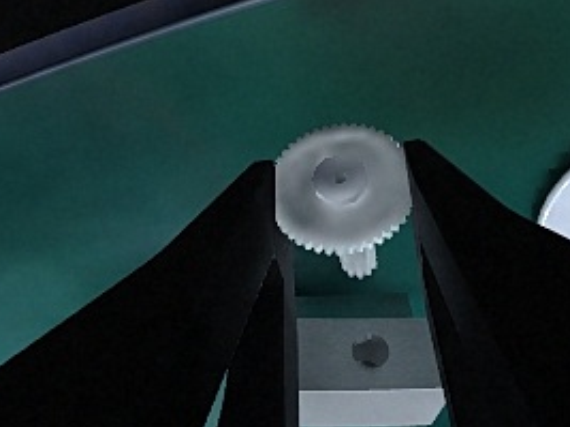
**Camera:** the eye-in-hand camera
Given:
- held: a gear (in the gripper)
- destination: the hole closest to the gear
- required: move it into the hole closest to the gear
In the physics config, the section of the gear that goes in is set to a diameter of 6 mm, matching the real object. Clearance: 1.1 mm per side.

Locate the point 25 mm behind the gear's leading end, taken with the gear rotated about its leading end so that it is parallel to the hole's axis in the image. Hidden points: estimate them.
(372, 177)
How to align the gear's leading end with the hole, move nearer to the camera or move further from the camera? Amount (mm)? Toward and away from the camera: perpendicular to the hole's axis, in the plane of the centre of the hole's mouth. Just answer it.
nearer, 2 mm
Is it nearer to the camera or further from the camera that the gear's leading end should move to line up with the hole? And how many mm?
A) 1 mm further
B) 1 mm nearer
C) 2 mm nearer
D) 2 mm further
C
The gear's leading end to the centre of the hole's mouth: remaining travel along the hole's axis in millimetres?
34 mm
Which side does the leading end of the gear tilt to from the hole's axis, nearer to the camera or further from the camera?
further
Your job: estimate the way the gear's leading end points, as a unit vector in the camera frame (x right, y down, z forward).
[0.08, 0.63, 0.77]
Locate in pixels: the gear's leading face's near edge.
(356, 278)
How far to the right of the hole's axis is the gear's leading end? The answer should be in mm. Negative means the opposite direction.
-5
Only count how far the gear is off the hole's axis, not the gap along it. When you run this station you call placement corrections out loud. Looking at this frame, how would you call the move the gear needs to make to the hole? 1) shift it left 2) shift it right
2
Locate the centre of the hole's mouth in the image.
(370, 351)
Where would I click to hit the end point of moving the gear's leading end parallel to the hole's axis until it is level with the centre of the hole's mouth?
(348, 337)
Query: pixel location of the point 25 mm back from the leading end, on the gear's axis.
(341, 186)
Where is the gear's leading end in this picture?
(359, 262)
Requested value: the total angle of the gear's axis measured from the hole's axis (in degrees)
10°
